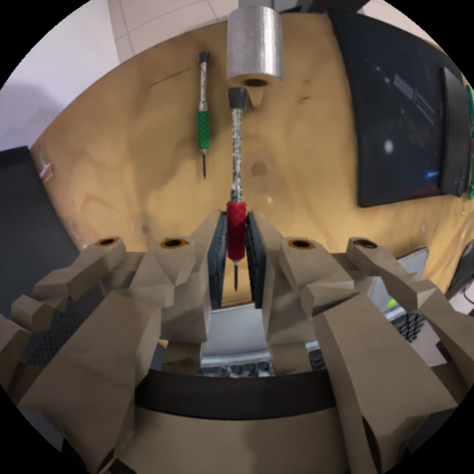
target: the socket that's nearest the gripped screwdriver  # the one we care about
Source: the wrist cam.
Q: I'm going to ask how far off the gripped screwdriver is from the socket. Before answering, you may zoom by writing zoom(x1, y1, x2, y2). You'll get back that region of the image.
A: zoom(180, 70, 290, 180)
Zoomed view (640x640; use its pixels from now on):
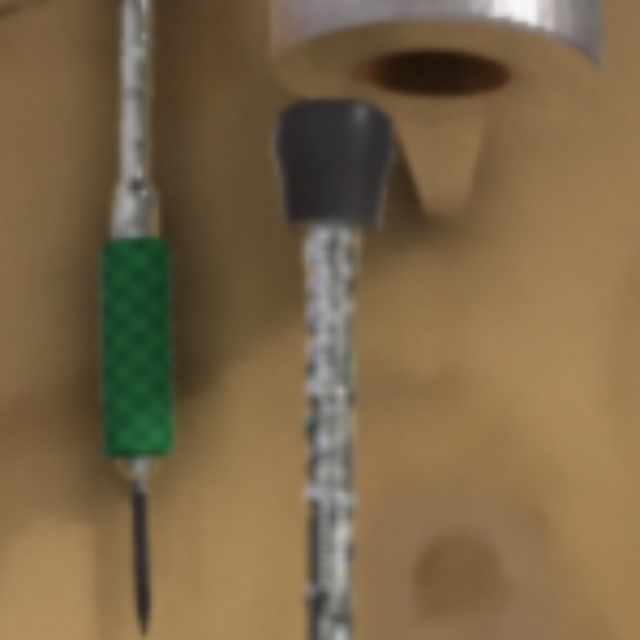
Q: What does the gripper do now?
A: Swing the gripped screwdriver's rear end 2.4 degrees further from the camera, pivoting on its leading end. Move the gripped screwdriver 8 mm to the right and 6 mm further from the camera. Then guide it straight in.
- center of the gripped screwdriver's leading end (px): [333, 113]
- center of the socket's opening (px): [436, 74]
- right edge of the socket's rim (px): [511, 79]
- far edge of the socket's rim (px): [433, 96]
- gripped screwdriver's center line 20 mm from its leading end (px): [331, 348]
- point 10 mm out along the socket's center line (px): [436, 181]
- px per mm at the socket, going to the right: 12.2
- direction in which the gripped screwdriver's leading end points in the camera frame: [0.01, -0.91, -0.41]
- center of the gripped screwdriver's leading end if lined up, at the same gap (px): [436, 133]
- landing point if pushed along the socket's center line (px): [334, 52]
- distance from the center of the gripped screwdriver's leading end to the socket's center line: 10 mm
